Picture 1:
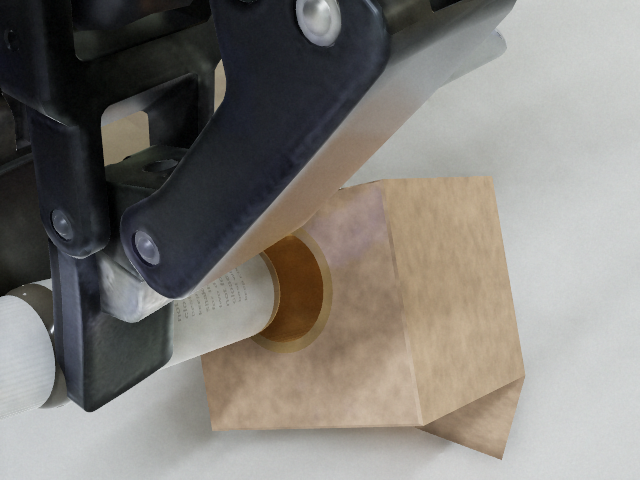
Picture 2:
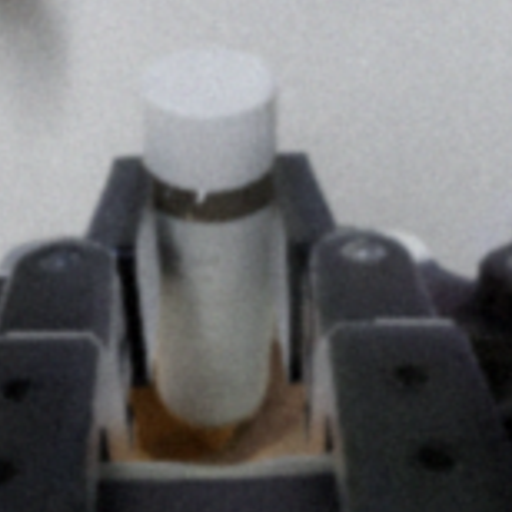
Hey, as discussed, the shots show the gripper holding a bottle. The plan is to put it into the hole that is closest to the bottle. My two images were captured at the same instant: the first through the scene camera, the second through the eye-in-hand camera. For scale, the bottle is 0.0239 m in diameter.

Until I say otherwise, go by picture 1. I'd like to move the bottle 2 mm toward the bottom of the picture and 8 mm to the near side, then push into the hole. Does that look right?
No. Tilt the bottle's back end 4.5 degrees toward the top of the picture, pivoting on its leading end. Then make that move, and slide it straight in.
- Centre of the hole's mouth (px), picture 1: [277, 286]
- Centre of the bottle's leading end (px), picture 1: [245, 285]
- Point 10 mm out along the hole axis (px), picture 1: [250, 291]
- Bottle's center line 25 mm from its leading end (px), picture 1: [171, 307]
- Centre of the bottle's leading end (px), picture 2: [212, 388]
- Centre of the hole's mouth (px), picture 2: [177, 407]
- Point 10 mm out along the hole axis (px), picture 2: [177, 383]
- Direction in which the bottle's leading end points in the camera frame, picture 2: [0.03, 0.81, 0.59]
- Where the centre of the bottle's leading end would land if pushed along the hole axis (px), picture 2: [212, 393]
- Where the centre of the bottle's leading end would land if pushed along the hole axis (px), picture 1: [250, 284]
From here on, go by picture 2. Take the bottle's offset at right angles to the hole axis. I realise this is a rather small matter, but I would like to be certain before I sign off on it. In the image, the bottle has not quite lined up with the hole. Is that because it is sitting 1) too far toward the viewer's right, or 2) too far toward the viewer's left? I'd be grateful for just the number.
1
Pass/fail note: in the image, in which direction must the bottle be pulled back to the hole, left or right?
Left
